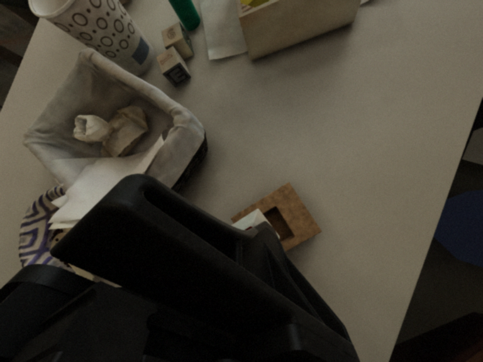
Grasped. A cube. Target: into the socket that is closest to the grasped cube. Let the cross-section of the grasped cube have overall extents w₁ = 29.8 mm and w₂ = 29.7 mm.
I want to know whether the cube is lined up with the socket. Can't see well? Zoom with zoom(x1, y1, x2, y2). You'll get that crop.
zoom(200, 180, 300, 280)
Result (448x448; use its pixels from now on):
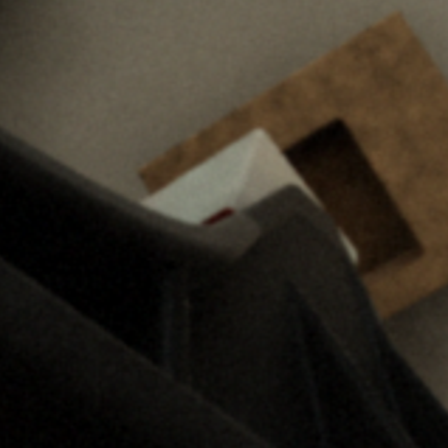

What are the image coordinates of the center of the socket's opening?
(315, 222)

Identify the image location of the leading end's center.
(245, 229)

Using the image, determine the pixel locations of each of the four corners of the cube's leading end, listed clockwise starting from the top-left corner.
(136, 204), (261, 125), (359, 255), (230, 326)

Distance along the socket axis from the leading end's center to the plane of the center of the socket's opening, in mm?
Hard to tell from nearly end-on: probably 23 to 43 mm. A look from the side would help.

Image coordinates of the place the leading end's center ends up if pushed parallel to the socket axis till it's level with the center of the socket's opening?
(275, 206)

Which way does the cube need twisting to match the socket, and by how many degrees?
Clockwise, 2°

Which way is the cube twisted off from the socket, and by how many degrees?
Counterclockwise, 2°

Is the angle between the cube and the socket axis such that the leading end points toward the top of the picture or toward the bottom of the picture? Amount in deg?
Unclear from this view: somewhere between 43° up and 13° up. A closer look or another angle would help.

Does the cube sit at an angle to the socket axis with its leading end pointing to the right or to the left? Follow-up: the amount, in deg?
Unclear from this view: probably between 17° left and 13° right. I'd look again from closer, or from another side.

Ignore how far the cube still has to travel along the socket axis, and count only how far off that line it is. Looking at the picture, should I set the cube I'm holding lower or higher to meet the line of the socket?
lower

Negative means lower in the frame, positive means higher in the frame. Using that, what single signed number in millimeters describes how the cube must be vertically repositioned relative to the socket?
-3.3 mm
